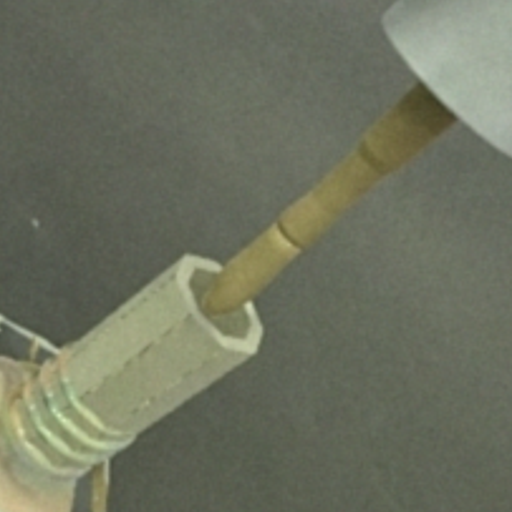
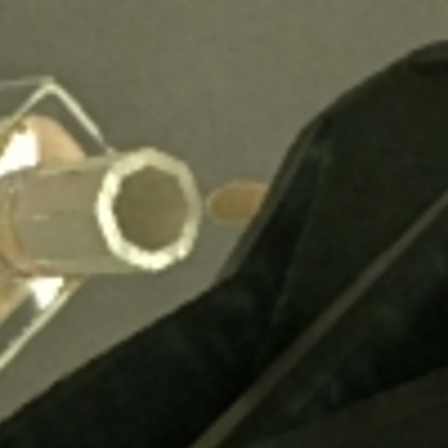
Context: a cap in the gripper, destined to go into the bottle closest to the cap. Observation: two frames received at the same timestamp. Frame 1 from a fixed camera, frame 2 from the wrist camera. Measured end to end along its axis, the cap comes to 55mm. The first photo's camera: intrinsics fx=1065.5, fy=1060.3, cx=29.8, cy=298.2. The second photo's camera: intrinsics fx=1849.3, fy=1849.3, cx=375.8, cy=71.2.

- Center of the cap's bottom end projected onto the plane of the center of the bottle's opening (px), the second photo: x=205, y=202
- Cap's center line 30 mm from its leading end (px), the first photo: x=485, y=58
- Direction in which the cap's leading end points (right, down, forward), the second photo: [-0.55, 0.02, 0.84]
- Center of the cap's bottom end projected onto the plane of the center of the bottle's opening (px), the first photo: x=193, y=320
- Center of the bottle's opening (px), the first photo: x=220, y=303
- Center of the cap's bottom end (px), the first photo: x=209, y=308
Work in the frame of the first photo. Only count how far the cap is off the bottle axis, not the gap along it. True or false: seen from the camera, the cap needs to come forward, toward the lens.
False
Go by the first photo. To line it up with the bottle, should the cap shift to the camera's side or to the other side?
the other side
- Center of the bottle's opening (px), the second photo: x=150, y=208
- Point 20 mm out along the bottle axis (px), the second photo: x=268, y=195
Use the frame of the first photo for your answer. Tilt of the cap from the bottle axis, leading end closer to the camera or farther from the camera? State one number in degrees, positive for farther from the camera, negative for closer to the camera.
-4
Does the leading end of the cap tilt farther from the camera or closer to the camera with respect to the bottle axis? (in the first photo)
Closer
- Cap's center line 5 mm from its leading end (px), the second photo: x=242, y=203
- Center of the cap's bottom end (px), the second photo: x=216, y=201
